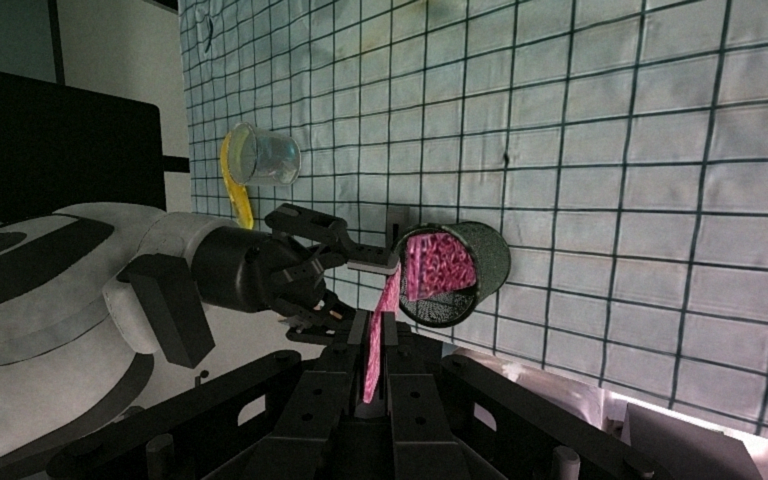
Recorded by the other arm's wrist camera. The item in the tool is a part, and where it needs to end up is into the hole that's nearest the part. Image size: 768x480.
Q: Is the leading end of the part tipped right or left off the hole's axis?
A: Right
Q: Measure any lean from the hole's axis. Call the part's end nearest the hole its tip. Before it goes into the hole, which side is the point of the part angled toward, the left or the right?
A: It's angled toward the right.
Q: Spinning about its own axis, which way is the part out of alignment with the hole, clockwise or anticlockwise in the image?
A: It's out clockwise.
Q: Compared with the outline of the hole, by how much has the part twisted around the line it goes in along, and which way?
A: Clockwise, 2.7°.
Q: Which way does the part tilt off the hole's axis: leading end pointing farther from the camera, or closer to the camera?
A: Closer
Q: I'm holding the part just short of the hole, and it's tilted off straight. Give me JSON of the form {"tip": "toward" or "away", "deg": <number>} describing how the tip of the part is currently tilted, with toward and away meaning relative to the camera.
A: {"tip": "toward", "deg": 14.8}
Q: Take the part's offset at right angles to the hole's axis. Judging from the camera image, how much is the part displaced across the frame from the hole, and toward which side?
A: 3.1 mm toward the right
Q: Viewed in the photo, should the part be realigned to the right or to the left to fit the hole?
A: Left
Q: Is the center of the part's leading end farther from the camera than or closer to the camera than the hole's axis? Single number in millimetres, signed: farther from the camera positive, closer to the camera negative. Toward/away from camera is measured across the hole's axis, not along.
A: 11.8
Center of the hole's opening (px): [394, 251]
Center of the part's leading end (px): [397, 288]
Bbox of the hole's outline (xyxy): [391, 223, 398, 277]
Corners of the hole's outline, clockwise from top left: [392, 223], [398, 223], [397, 277], [391, 277]
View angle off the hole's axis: 16.6°
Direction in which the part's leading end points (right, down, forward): [0.25, -0.47, 0.84]
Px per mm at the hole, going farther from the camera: 0.9
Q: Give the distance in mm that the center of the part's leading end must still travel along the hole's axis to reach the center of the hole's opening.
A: Unclear at this size: probably 55 to 90 mm. A closer look would help.
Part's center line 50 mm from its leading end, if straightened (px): [396, 316]
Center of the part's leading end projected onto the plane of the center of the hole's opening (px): [397, 261]
